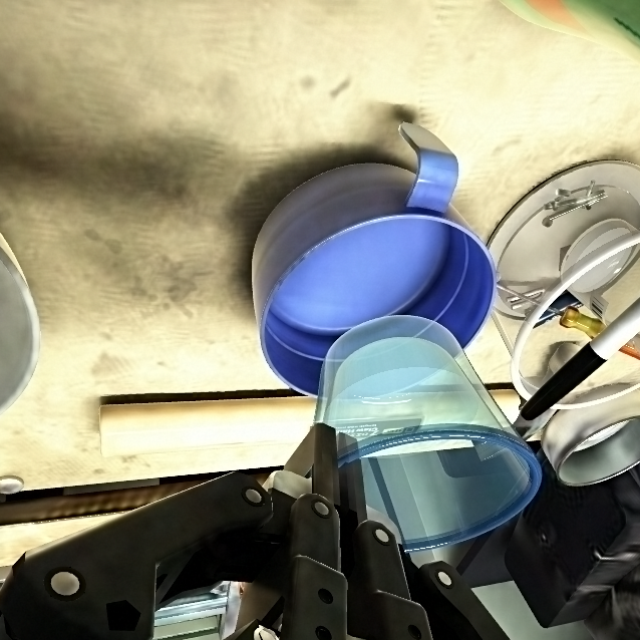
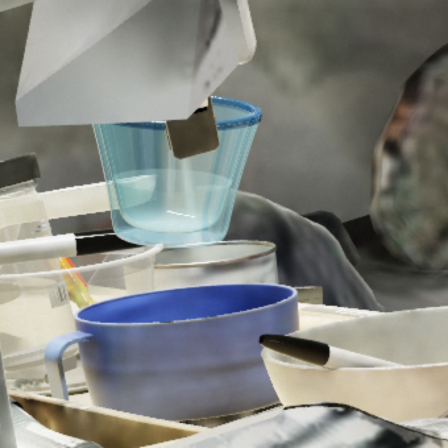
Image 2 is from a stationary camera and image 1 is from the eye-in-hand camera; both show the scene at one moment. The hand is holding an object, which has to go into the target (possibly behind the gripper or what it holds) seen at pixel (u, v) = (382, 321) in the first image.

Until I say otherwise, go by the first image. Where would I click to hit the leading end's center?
(390,359)
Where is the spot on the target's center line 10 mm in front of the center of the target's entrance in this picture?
(389,336)
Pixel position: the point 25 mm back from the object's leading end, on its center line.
(400,412)
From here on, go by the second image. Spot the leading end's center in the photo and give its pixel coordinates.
(169,237)
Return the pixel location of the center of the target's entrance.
(185,303)
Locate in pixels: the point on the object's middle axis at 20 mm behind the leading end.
(171,195)
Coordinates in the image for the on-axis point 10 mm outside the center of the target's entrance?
(183,282)
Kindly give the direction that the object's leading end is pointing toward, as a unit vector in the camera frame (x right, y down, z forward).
[-0.03, 0.97, 0.25]
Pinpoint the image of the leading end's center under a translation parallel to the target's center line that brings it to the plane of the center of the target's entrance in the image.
(177,308)
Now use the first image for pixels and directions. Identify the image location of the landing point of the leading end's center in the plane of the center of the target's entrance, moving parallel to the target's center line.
(365,301)
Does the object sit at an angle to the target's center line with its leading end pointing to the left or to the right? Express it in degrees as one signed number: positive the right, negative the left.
9
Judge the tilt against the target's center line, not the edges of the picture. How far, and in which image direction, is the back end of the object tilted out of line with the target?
9° to the left
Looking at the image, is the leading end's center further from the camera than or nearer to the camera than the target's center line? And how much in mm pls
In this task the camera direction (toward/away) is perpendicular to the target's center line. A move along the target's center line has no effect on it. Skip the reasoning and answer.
Nearer, 15 mm
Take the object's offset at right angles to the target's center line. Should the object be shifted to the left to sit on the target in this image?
No
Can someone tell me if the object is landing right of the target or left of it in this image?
It's landing left of it.
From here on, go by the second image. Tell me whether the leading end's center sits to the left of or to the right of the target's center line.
Left
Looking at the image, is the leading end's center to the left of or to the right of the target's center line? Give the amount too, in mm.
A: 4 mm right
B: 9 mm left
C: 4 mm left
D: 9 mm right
C
